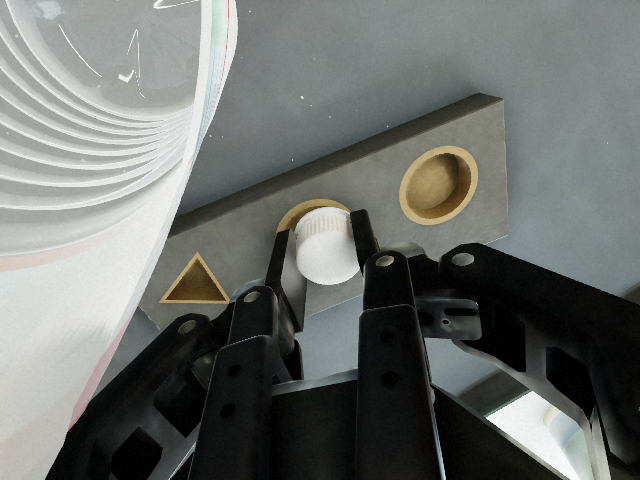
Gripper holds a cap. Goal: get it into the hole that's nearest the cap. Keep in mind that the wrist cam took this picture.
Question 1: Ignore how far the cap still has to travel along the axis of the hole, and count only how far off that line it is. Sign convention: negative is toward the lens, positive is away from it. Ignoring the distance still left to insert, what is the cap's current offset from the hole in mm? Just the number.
-3.4
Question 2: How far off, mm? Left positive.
-4.3 mm
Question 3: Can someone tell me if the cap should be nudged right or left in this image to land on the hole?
It should be nudged left.
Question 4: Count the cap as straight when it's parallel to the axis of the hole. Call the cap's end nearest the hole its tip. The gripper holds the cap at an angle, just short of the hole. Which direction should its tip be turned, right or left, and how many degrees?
Left, 11.0 degrees
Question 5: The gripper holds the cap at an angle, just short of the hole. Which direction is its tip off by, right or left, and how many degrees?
Right, 11.0 degrees
